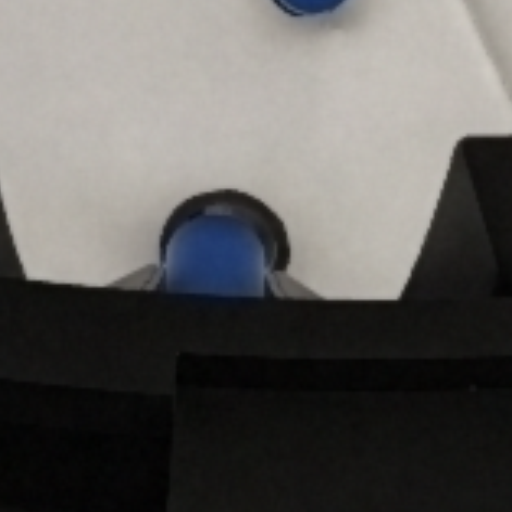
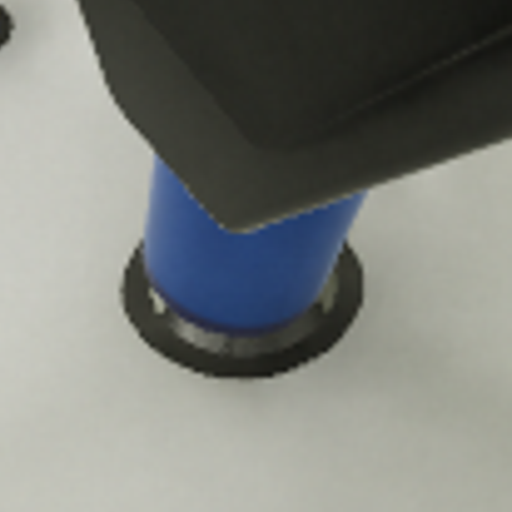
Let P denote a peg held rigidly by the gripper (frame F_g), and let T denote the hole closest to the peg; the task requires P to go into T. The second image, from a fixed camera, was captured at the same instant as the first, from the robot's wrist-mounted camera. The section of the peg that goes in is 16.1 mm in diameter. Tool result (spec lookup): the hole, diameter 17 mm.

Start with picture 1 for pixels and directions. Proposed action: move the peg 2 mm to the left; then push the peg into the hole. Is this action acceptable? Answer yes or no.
No. That move goes the wrong way. Swing the peg's rear end 12 deg toward the top of the picture, pivoting on its leading end. Shift the peg 2 mm to the right. Then push it straight in.
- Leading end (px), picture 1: (215, 257)
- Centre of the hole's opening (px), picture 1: (225, 252)
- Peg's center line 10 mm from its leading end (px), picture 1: (214, 279)
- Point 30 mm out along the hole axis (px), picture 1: (226, 284)
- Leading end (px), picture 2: (234, 257)
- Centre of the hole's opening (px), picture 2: (243, 278)
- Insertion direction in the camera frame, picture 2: [0.03, 0.54, 0.84]
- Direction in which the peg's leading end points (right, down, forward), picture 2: [-0.14, 0.43, 0.89]
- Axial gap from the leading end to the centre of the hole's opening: 5 mm
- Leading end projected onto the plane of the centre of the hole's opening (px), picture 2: (235, 291)
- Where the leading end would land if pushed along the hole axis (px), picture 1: (215, 252)

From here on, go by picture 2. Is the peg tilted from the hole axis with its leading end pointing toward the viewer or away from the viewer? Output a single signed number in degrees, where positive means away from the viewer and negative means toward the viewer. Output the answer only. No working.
7

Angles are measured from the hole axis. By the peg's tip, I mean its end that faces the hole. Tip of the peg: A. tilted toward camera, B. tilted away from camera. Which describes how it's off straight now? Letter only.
B

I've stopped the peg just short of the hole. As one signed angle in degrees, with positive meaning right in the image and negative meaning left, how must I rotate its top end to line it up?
-10°

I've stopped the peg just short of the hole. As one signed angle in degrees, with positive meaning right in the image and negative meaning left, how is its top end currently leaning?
10°

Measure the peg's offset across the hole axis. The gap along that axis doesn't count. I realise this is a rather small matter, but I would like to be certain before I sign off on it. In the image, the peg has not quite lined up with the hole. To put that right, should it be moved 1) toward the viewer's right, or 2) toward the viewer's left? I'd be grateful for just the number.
1

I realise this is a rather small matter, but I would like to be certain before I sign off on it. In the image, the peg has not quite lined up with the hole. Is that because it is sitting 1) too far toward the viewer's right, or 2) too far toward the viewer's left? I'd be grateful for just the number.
2
